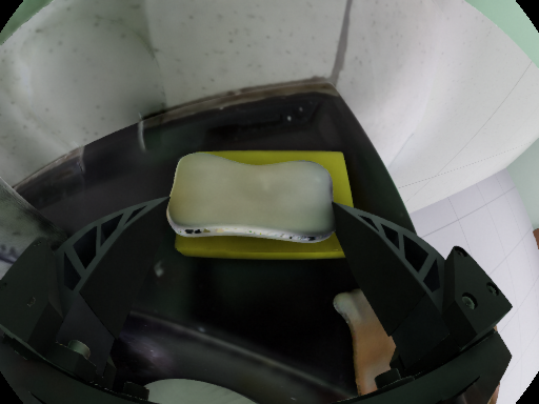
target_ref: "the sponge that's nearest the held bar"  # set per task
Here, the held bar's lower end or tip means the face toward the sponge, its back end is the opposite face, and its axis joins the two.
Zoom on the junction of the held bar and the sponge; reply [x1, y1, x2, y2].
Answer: [100, 60, 430, 390]
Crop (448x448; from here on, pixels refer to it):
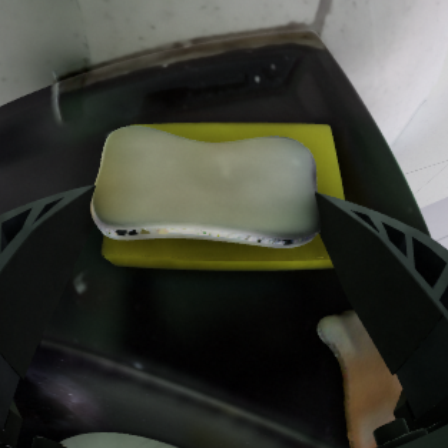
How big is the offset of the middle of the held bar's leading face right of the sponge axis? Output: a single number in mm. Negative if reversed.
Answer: -7.5
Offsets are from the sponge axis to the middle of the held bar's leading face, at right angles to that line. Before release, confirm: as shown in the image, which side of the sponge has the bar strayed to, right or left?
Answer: Left
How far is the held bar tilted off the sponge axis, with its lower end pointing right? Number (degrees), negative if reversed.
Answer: -6
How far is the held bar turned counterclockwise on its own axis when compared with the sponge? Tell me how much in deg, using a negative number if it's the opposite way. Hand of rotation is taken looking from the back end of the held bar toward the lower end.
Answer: 0
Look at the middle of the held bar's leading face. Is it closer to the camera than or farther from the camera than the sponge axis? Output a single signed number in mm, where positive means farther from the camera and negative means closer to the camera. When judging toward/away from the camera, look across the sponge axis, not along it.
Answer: -8.9
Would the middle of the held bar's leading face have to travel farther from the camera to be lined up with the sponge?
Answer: Yes
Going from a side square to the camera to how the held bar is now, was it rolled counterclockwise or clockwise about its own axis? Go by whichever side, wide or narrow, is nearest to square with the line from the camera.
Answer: Counterclockwise
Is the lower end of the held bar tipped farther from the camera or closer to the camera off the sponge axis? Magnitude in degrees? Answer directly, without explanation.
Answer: 4° closer
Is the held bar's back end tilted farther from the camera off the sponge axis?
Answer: Yes
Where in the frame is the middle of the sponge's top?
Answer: (227, 182)
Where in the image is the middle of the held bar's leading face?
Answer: (209, 193)
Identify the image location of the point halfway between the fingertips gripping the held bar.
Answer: (206, 215)
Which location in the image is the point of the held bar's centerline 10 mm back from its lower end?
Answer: (211, 180)
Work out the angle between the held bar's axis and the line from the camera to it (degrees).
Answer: 30
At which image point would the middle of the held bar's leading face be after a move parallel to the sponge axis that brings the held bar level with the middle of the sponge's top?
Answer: (210, 202)
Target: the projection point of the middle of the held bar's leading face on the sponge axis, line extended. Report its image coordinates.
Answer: (227, 173)
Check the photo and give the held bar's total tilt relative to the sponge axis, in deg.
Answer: 7
